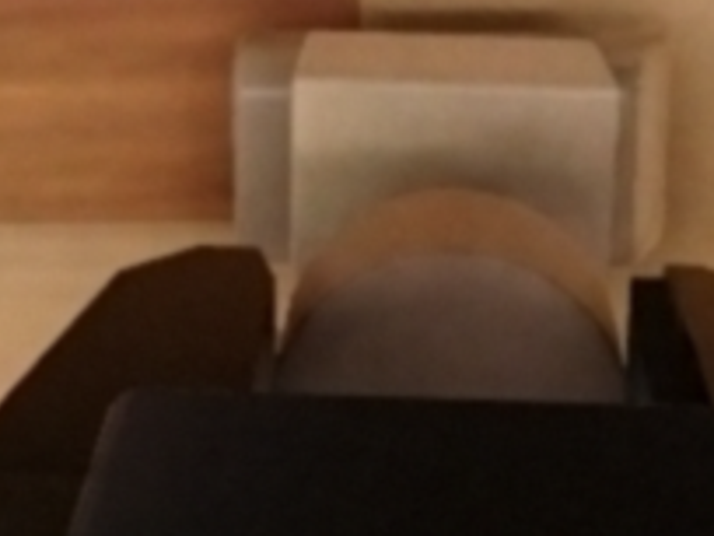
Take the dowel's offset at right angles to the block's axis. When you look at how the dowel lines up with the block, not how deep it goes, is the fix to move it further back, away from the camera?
No
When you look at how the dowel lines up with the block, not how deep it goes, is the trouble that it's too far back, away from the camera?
Yes
